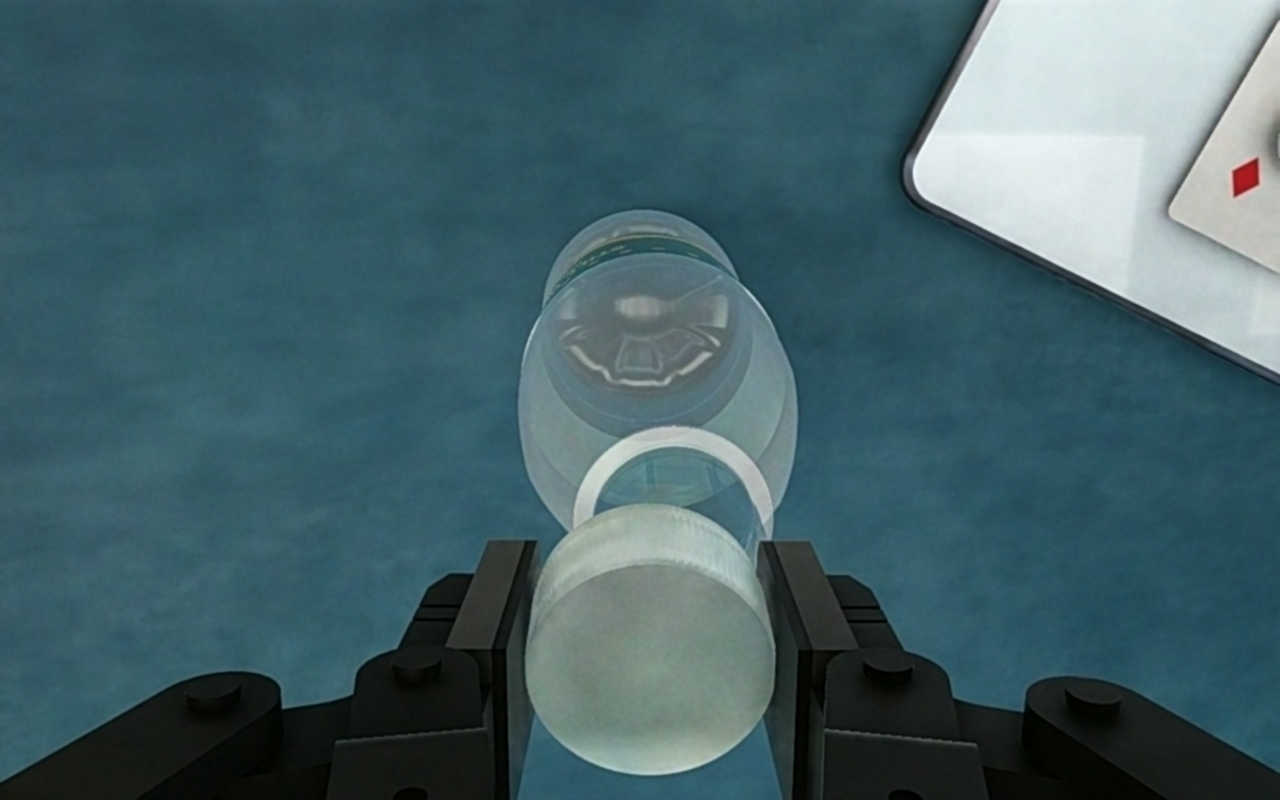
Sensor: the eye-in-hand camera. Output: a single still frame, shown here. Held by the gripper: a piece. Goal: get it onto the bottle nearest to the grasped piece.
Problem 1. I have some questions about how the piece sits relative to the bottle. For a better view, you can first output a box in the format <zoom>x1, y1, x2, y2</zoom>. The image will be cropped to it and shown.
<zoom>440, 370, 870, 800</zoom>
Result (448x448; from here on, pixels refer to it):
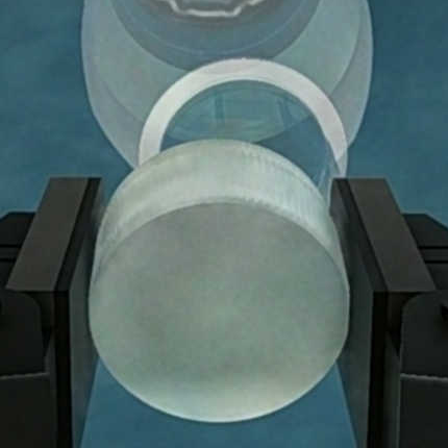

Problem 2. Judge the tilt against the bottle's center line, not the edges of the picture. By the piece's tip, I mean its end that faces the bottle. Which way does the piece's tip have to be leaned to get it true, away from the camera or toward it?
Away

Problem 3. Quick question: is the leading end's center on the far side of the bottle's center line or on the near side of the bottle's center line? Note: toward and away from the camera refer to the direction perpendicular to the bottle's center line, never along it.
far side
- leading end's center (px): (216, 243)
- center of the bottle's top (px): (249, 204)
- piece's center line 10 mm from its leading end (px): (218, 286)
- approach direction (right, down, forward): [-0.02, -0.25, 0.97]
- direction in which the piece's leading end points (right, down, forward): [-0.01, -0.35, 0.94]
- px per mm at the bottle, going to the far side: 6.9
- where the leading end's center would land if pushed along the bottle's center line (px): (215, 224)
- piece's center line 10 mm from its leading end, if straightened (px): (218, 278)
